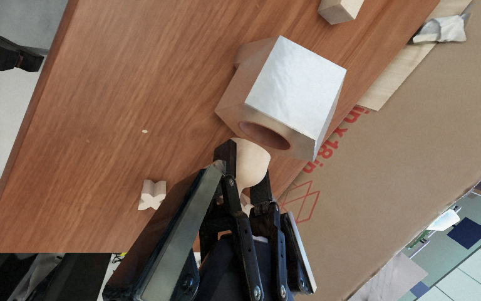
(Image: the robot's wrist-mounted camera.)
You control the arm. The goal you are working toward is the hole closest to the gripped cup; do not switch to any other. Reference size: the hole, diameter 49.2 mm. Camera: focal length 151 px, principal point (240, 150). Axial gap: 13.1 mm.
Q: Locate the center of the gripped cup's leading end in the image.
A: (249, 149)
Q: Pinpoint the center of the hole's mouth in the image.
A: (264, 137)
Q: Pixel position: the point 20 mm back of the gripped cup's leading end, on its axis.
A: (241, 167)
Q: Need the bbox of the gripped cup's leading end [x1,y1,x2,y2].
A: [228, 137, 270, 160]
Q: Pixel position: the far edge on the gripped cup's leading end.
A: (246, 155)
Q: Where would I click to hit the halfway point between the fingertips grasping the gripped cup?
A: (243, 156)
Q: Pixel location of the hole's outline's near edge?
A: (269, 128)
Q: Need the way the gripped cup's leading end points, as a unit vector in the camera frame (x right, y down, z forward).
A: [0.41, -0.86, 0.30]
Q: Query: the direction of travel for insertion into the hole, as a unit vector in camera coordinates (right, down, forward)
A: [0.44, -0.88, 0.15]
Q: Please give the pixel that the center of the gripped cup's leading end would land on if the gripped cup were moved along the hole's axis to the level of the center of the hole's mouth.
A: (254, 138)
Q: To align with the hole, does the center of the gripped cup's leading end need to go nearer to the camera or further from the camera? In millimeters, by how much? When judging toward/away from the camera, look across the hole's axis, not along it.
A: Can't tell exactly from this view: probably between 26 mm nearer and 13 mm nearer. I'd look again from closer, or from another side.
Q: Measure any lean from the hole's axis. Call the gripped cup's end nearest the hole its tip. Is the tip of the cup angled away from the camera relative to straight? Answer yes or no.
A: yes
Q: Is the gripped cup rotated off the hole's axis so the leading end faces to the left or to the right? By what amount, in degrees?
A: 2° left
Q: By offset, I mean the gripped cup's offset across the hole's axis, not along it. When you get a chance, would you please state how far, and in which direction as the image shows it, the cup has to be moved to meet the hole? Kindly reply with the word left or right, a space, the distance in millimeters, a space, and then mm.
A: right 7 mm
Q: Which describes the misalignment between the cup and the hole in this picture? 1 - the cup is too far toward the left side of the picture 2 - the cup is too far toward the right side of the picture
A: 1
